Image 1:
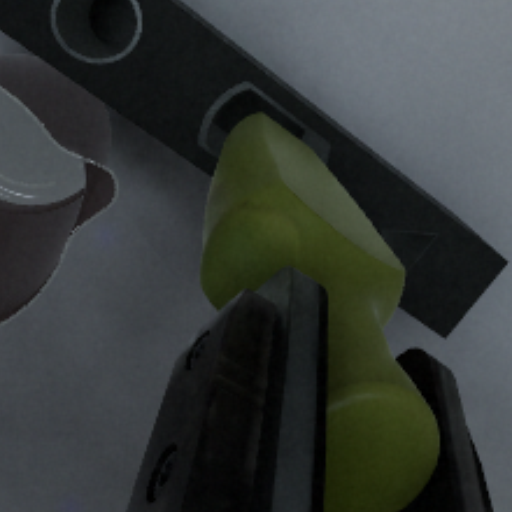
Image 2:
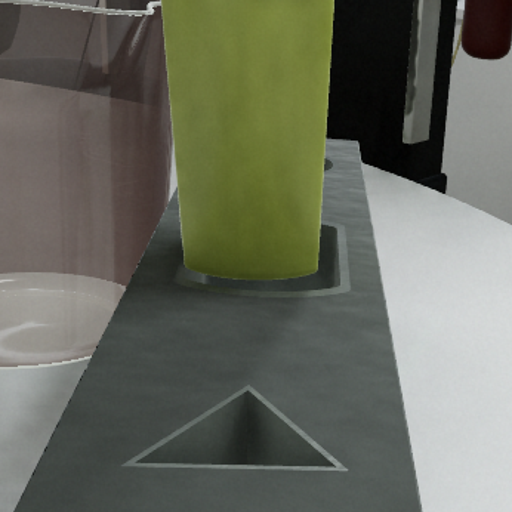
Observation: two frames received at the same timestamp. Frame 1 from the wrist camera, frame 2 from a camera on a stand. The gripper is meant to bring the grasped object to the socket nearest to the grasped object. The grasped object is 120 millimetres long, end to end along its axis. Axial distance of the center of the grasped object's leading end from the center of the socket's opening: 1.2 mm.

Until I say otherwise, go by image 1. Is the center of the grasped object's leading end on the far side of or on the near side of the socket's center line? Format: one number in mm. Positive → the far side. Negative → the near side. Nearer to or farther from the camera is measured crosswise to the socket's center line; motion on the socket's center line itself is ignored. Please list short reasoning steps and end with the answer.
Image 1: leading end at [268, 154], socket at [265, 144]
Image 2: leading end at [255, 248], socket at [268, 250]
Let g be the gap along the axis, d the offset away from image 1's camera, and s the offset to the right in image 1
s ≈ 0.0 mm
In image 1 it looks 3.9 mm out along the axis: 0.28 g + 0.96 d = 3.9
In image 2 it looks 0.3 mm out along the axis: 0.95 g - 0.25 d - 0.19 s = 0.3
Solving: g = 1.3 mm, d = 3.7 mm
=> 3.7
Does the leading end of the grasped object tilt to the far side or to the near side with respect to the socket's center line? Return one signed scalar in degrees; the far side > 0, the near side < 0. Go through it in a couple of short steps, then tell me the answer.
If it were straight, the grasped object would be seen about 17° from end-on
It's seen about 20° from end-on
Its rear end leans 20 - 17 = 3° to the far side, so its leading end points to the near side
=> -3
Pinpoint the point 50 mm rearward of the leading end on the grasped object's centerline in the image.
[287, 216]
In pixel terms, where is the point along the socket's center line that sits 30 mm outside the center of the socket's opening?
[273, 170]
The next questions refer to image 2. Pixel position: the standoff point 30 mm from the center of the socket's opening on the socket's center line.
[272, 84]
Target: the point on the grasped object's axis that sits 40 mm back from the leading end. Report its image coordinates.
[254, 16]
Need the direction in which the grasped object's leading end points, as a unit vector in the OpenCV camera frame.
[-0.09, 0.90, 0.43]
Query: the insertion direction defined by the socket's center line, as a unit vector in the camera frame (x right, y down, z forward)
[-0.11, 0.91, 0.39]
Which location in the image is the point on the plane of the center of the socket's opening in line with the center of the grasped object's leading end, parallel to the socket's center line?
[255, 255]
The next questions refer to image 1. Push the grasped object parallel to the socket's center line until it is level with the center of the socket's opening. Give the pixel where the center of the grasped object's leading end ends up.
[268, 153]
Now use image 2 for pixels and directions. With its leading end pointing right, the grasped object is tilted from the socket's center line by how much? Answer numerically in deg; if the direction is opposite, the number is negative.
1
